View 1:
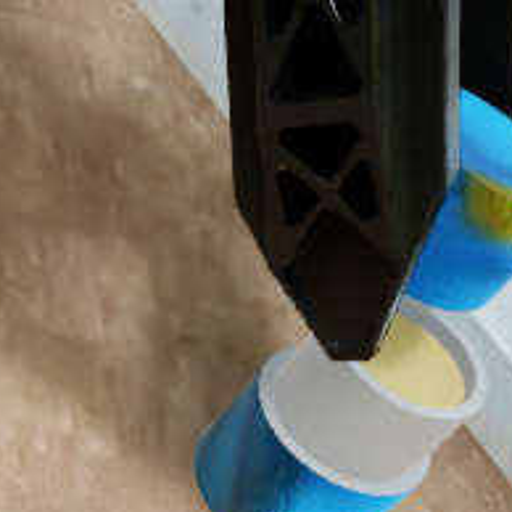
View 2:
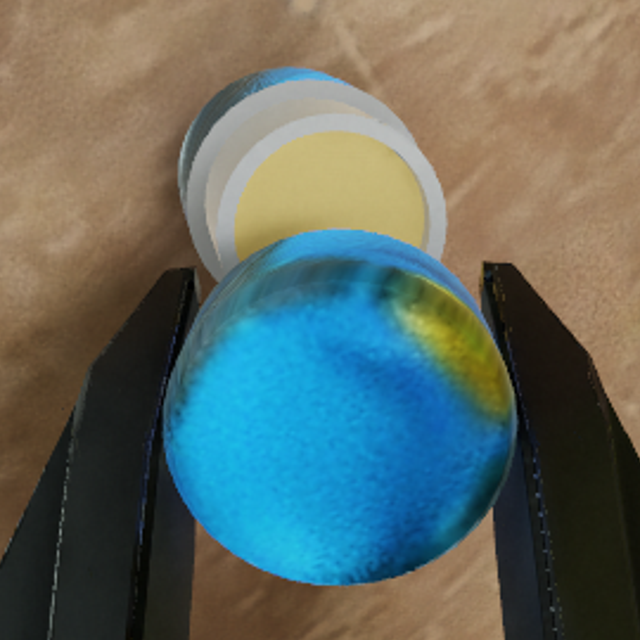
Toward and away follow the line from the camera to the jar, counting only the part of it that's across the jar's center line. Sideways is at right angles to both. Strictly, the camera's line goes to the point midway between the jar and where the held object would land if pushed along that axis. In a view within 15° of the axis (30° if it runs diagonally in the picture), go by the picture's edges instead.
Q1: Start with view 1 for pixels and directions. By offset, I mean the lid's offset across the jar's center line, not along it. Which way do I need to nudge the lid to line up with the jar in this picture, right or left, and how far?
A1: Right, 13.7 mm
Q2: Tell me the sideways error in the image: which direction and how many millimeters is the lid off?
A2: Left, 13.7 mm
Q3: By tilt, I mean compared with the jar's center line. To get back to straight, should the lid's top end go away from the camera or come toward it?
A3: Toward
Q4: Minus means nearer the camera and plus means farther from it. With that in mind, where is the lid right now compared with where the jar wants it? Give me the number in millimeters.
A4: +2.0 mm
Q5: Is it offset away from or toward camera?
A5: Away
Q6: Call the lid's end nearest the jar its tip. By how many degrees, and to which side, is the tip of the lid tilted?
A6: 2° to the left
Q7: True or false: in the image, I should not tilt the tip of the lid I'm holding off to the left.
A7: True
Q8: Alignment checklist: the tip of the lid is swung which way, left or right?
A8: left
